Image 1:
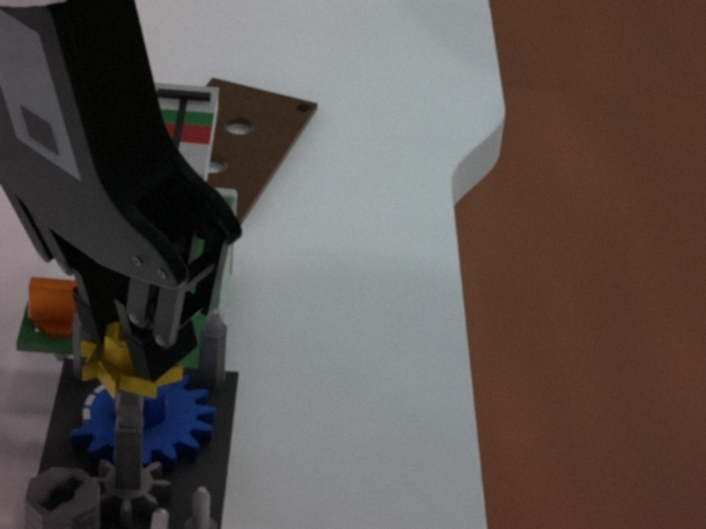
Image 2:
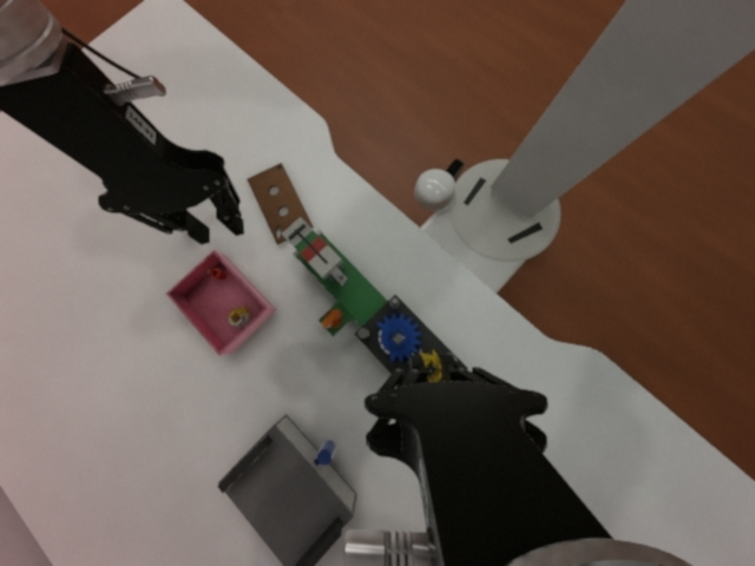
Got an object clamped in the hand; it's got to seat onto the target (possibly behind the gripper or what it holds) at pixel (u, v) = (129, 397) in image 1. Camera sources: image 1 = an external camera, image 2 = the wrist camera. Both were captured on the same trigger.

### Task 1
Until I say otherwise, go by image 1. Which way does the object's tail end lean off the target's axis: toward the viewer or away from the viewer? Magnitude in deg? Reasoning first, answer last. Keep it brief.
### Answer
If it were straight, the object would be seen about 49° from end-on
It's seen about 52° from end-on
Its tail end leans 52 - 49 = 3° away from the viewer, so its leading end points toward the viewer
Answer: away, 3°
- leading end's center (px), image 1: [130, 368]
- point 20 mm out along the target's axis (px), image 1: [129, 346]
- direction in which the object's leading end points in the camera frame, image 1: [-0.12, 0.82, 0.56]
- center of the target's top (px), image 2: [426, 367]
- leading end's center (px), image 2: [428, 369]
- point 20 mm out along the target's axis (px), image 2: [430, 371]
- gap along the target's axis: 11.4 mm
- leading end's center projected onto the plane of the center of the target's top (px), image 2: [426, 367]
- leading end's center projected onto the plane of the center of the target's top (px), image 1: [130, 396]
